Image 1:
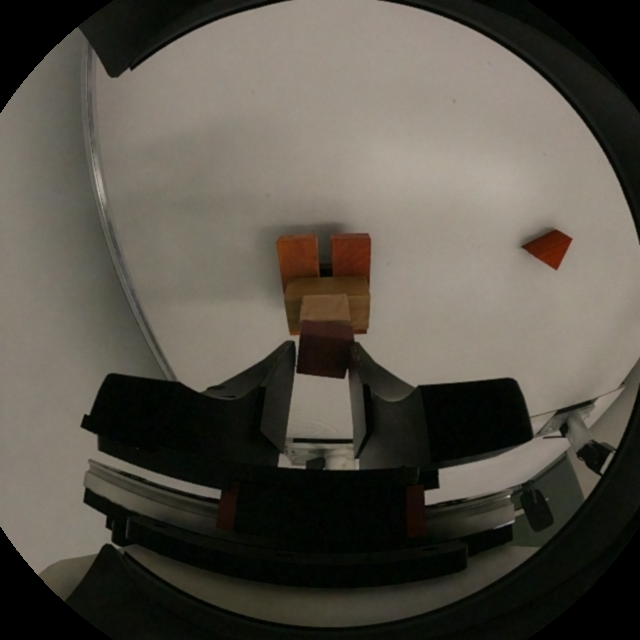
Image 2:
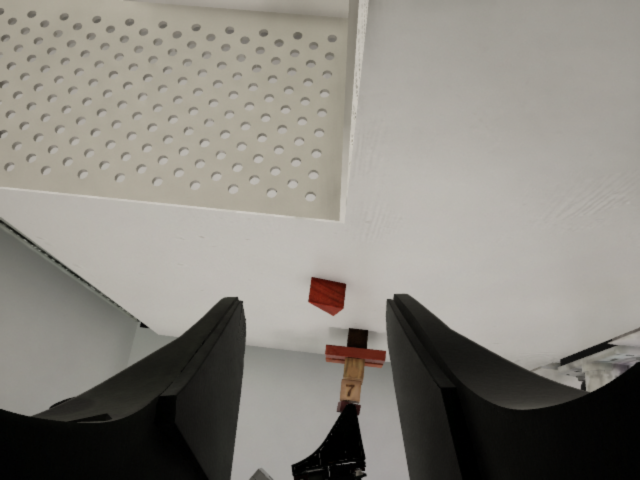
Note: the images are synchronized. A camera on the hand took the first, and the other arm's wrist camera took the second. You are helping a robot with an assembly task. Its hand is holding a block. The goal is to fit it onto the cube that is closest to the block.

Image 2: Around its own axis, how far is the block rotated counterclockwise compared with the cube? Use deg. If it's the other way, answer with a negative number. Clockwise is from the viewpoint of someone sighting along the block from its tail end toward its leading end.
-11
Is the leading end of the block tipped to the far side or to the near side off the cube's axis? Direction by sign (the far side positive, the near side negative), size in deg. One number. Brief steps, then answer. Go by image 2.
If it were straight, the block would be seen about 85° from end-on
It's seen about 85° from end-on
Its tail end leans 85 - 85 = 0°
Final answer: 0
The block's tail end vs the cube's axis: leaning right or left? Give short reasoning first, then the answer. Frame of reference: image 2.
Leading end at (349, 403)
10 mm back along its center line: (348, 410)
If it were straight, that would be at (348, 410)
The difference has a component of 0.6 px left
At about 0.68 px/mm, that's 0.6 / 0.68 = 0.9 mm
Its tail end leans asin(0.9 / 10) = 5° that way, so its leading end points right
Final answer: left
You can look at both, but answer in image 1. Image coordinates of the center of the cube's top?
(325, 340)
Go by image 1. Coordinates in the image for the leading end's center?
(324, 342)
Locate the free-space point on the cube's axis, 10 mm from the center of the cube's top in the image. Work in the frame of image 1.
(325, 351)
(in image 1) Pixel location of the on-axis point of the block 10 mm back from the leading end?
(324, 353)
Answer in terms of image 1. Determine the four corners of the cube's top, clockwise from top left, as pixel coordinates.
(298, 321), (350, 319), (349, 356), (303, 358)
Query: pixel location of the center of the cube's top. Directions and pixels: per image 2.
(349, 401)
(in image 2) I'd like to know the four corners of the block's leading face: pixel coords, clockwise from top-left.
(338, 401), (341, 400), (361, 405), (357, 406)
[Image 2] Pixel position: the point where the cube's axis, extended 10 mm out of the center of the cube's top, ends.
(348, 408)
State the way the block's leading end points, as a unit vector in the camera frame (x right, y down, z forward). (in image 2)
[0.20, -0.91, 0.36]
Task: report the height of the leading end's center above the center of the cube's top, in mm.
2.4 mm
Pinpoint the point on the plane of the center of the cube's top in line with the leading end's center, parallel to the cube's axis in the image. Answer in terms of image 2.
(349, 401)
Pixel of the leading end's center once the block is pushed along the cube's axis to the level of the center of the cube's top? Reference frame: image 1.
(324, 340)
